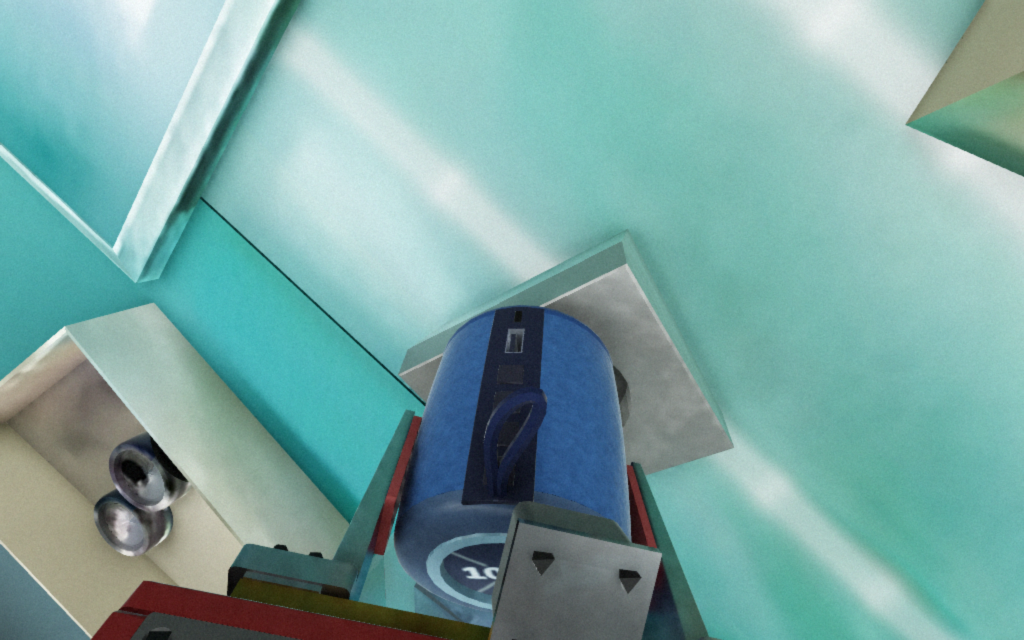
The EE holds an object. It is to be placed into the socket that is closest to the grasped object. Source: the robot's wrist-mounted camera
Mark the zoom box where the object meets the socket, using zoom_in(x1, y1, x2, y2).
zoom_in(270, 140, 680, 550)
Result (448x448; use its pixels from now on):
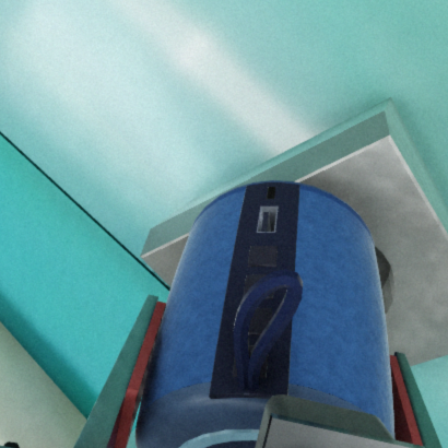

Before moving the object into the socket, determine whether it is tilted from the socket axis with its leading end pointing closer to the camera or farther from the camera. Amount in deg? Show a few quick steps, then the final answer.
If it were straight, the object would be seen about 42° from end-on
It's seen about 45° from end-on
Its back end leans 45 - 42 = 3° farther from the camera, so its leading end points closer to the camera
Answer: closer, 3 deg

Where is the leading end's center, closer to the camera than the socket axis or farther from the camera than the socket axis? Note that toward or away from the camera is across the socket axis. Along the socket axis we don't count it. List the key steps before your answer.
Leading end at (280, 251), socket at (307, 289)
Gap along the axis ≈ 8.0 mm
Pushed straight in, it lands at (281, 239)
Its miss has a component of 48.8 px closer to the camera
Scale that way ≈ 1.72 px/mm
Offset = 48.8 / 1.72 = 28.4 mm
Answer: closer

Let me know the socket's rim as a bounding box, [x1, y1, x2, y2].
[222, 221, 395, 346]

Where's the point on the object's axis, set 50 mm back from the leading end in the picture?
(271, 358)

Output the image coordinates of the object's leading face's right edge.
(373, 257)

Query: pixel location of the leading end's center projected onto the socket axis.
(307, 302)

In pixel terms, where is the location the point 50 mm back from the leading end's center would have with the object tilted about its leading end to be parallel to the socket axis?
(272, 352)
